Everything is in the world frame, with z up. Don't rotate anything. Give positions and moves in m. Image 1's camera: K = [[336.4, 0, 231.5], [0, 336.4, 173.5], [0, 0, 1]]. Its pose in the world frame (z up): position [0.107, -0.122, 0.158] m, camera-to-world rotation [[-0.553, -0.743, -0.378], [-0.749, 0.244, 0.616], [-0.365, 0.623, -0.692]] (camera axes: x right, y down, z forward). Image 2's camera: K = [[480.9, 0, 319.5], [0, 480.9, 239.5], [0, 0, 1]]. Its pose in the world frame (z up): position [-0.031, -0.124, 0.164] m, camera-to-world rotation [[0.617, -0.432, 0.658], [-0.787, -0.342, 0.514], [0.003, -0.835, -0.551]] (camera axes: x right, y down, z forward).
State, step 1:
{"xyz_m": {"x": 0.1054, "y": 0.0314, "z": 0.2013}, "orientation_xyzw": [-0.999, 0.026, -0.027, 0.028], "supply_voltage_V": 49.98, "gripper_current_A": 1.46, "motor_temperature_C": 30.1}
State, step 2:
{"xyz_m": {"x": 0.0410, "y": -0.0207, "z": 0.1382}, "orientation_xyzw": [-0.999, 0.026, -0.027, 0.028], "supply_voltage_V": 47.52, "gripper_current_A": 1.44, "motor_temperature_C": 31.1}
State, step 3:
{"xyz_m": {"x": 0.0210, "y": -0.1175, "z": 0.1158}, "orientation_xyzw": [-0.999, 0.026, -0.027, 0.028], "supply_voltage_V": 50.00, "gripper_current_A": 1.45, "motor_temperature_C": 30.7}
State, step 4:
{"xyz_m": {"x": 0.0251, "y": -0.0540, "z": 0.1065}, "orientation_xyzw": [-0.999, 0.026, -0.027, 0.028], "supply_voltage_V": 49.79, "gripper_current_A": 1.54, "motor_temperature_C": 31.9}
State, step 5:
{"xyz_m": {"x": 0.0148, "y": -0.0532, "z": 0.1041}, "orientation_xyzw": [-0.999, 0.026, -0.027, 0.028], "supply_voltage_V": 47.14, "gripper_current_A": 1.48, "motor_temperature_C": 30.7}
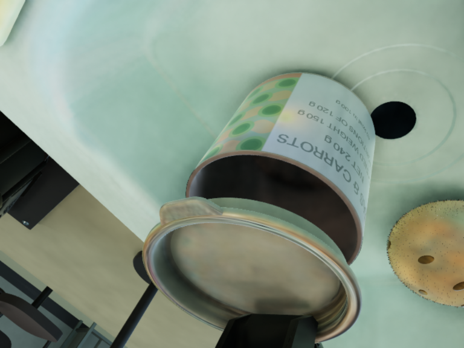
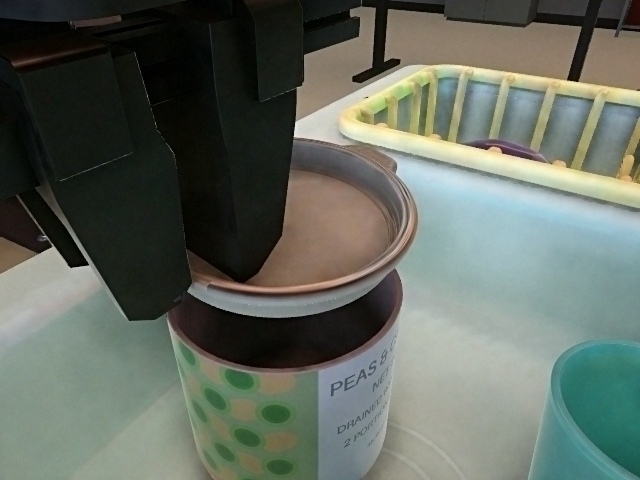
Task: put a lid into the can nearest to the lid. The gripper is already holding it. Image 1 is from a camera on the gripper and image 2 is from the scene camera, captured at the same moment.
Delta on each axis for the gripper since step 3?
{"x": -0.0062, "y": 0.0643, "z": -0.0117}
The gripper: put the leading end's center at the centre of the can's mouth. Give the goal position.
{"x": 0.0153, "y": -0.0533, "z": 0.0873}
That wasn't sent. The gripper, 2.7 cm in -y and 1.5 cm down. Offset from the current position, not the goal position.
{"x": 0.0000, "y": -0.0270, "z": -0.0150}
